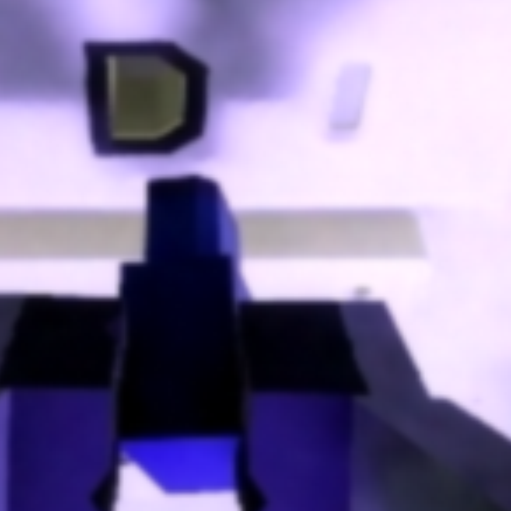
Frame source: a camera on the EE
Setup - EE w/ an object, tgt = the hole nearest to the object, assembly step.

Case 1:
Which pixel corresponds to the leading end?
(196, 207)

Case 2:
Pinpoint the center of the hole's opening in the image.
(146, 102)

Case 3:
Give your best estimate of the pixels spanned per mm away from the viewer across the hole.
4.8

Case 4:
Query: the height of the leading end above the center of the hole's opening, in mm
12

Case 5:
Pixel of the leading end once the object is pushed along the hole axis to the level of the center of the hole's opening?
(194, 123)

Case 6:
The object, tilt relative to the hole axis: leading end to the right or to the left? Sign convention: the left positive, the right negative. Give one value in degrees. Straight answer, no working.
-1

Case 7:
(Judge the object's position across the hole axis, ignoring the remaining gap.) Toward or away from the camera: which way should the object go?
Toward the camera
